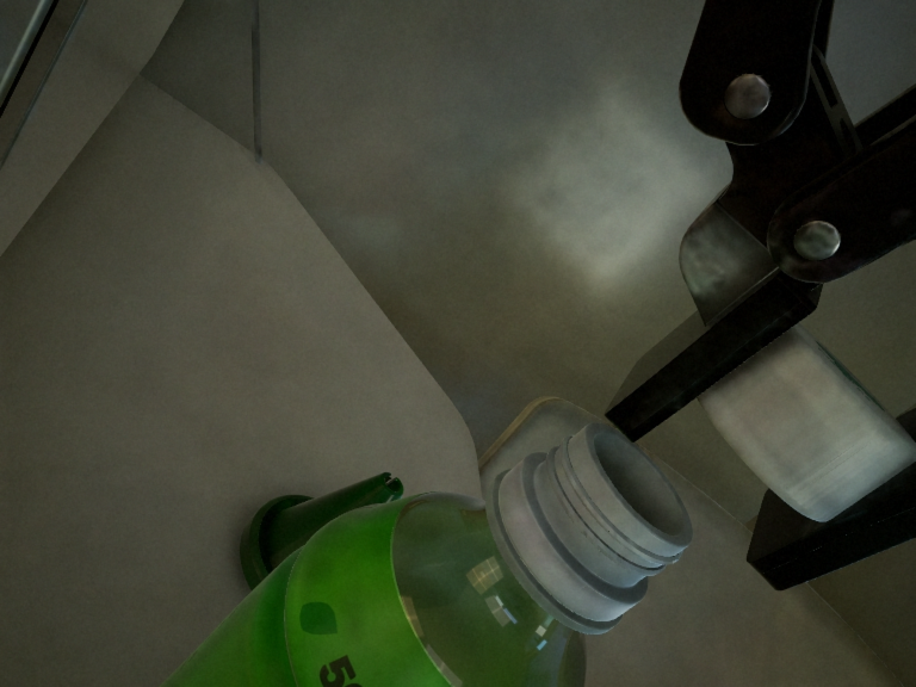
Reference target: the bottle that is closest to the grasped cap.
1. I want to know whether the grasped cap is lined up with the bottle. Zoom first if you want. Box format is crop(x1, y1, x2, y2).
crop(470, 247, 910, 687)
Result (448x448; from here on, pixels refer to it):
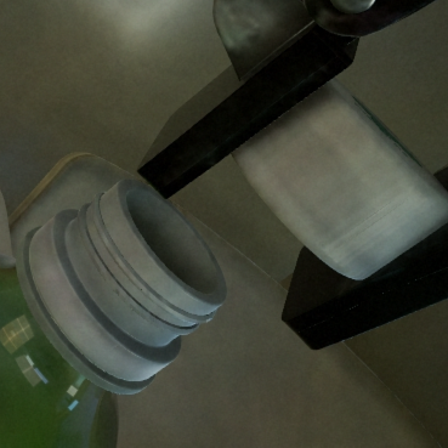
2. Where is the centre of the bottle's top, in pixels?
(173, 237)
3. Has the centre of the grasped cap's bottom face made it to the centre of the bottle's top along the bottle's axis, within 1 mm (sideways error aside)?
no
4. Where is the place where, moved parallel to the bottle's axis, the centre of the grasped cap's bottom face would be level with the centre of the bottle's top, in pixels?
(202, 266)
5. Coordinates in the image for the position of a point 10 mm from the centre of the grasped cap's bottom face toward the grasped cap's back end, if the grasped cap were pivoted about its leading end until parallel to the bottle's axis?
(342, 161)
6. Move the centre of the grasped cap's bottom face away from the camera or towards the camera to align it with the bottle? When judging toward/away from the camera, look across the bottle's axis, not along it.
towards
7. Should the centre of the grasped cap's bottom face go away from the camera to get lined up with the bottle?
no
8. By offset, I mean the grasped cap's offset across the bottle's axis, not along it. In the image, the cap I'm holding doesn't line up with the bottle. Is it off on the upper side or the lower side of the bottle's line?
lower
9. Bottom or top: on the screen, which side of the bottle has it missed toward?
bottom
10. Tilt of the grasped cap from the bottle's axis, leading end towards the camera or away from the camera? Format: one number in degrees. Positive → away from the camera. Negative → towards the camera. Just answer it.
0
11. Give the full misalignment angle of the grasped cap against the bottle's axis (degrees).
1
